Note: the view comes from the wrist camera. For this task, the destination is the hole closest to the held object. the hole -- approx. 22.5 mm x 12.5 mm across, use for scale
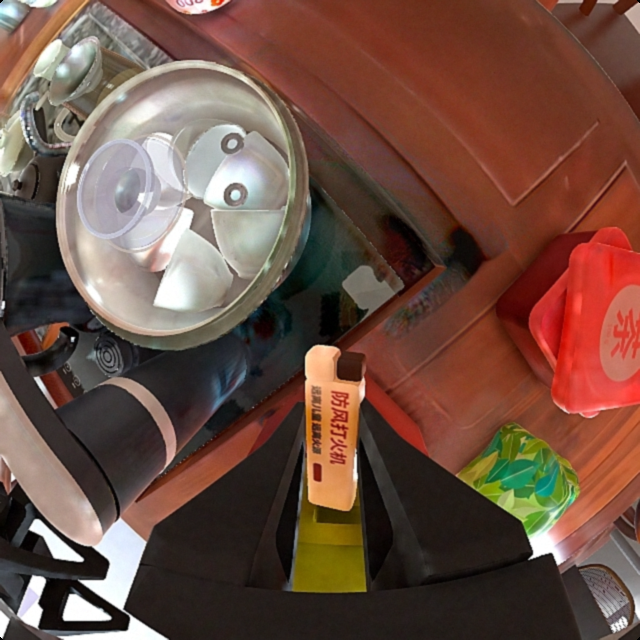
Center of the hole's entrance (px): (338, 514)
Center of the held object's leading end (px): (331, 501)
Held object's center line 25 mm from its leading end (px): (333, 461)
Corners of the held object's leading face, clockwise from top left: (315, 489), (355, 498), (349, 513), (308, 503)
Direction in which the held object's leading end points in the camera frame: [0.00, 0.96, 0.27]
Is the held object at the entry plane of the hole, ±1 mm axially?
No
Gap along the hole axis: 8.6 mm
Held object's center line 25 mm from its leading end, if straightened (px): (331, 457)
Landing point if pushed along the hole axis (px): (331, 513)
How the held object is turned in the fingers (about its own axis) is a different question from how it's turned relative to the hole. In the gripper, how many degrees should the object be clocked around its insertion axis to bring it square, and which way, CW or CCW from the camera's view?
17° CCW
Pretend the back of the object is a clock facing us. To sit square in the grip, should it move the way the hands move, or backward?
It should move backward, 17°.
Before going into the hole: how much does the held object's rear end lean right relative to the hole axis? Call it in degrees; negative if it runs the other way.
1
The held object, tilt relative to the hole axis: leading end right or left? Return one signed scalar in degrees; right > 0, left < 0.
-1
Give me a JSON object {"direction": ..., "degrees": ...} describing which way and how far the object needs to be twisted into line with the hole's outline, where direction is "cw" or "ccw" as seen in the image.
{"direction": "ccw", "degrees": 12}
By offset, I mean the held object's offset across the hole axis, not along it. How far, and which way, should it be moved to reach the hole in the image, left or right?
3.0 mm right
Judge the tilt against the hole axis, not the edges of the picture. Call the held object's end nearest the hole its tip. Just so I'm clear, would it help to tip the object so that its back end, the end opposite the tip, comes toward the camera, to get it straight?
No
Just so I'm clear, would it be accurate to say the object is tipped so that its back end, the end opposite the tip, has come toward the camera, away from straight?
Yes
